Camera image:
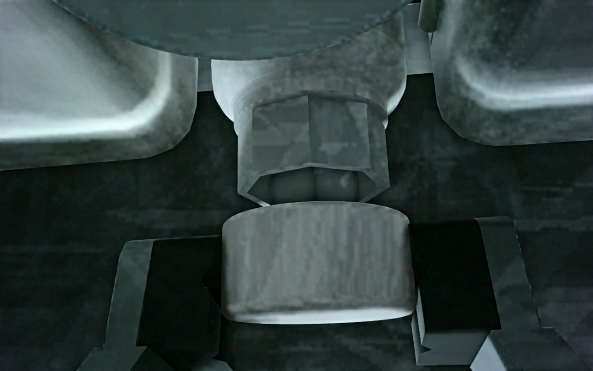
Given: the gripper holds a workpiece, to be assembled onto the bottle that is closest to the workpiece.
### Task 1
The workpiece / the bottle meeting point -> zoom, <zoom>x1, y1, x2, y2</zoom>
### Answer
<zoom>220, 80, 490, 350</zoom>
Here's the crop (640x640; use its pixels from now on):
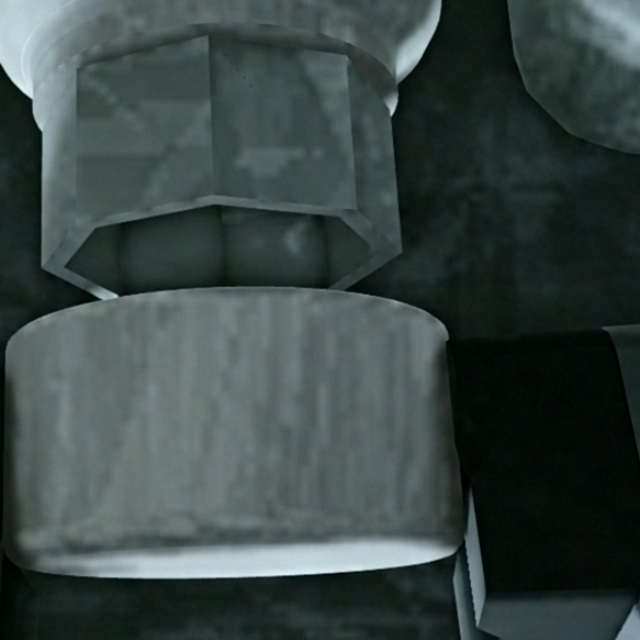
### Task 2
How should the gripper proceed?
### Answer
Shift the workpiece 1.8 mm toward the camera. Then slide it straight on.
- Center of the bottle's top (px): x=220, y=260
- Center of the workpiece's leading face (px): x=226, y=345
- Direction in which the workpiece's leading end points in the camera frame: [-0.02, -0.95, 0.30]
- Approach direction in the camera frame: [-0.03, -0.95, 0.32]
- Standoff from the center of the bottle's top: 5.5 mm
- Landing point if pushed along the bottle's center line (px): x=223, y=268
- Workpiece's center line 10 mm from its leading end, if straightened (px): x=231, y=494
